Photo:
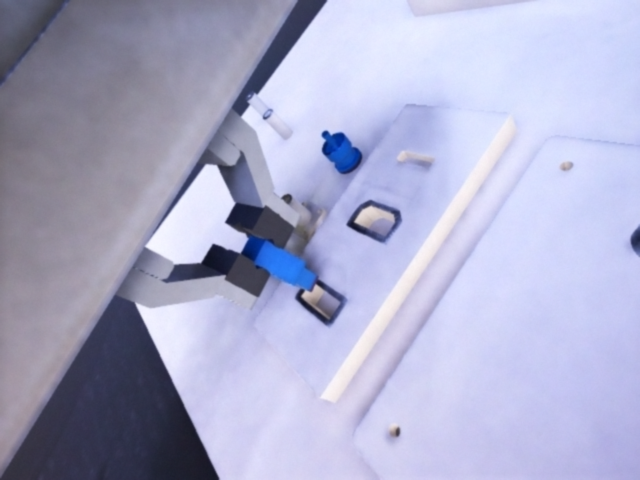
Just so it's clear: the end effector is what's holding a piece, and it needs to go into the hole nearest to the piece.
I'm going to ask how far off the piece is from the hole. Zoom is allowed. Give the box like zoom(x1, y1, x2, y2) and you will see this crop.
zoom(230, 200, 360, 330)
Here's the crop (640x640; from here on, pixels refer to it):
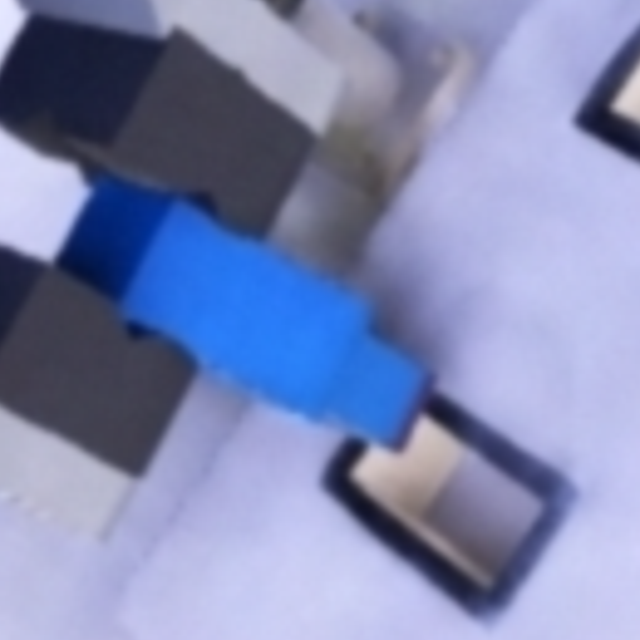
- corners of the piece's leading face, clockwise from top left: (289, 327), (439, 378), (401, 455), (253, 397)
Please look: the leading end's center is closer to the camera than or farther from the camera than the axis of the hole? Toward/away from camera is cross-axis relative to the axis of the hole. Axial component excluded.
farther
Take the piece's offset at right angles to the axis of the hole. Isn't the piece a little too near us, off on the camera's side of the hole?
No
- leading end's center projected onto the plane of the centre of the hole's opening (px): (373, 408)
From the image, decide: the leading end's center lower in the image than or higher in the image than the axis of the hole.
higher
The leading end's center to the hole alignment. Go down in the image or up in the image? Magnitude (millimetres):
2.4 mm down
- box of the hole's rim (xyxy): [342, 394, 547, 592]
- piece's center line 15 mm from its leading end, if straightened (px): (217, 306)
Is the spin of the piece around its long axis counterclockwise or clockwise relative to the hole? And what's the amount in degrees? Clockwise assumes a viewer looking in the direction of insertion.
11 degrees counterclockwise
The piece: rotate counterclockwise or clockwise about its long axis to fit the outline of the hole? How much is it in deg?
11 degrees clockwise
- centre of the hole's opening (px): (440, 488)
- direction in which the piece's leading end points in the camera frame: [0.59, 0.46, 0.67]
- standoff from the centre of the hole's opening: 4.0 mm
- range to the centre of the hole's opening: 14.5 cm
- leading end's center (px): (342, 388)
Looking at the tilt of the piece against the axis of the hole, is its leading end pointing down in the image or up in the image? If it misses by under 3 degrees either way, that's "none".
none
